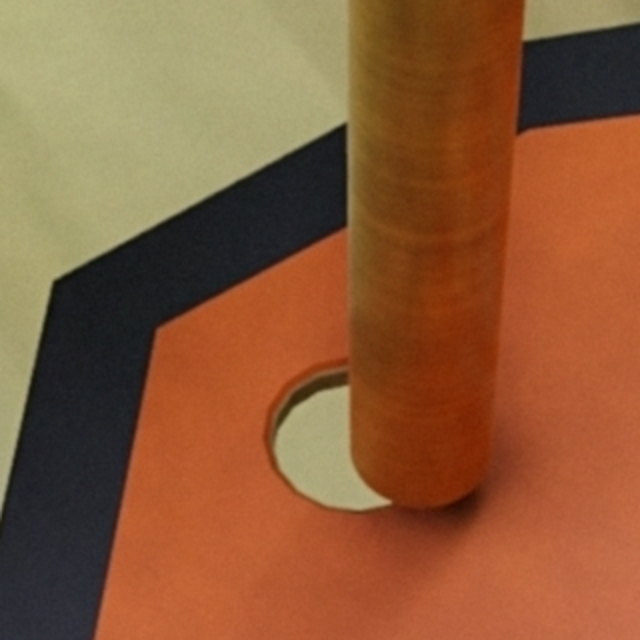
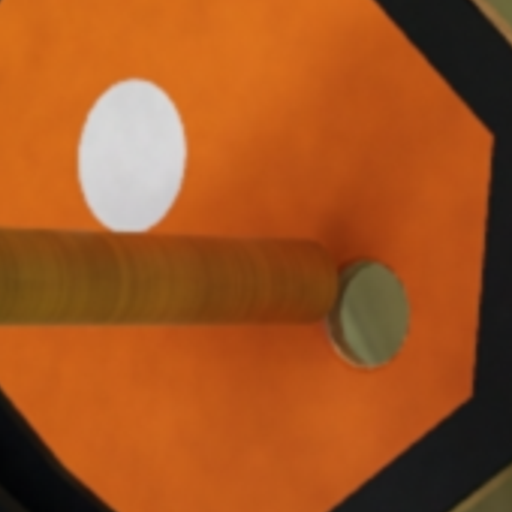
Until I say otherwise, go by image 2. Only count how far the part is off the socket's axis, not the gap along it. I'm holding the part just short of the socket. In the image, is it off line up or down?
up
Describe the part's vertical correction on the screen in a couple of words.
Move it down
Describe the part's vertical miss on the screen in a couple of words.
Too far up
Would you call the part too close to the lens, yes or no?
No
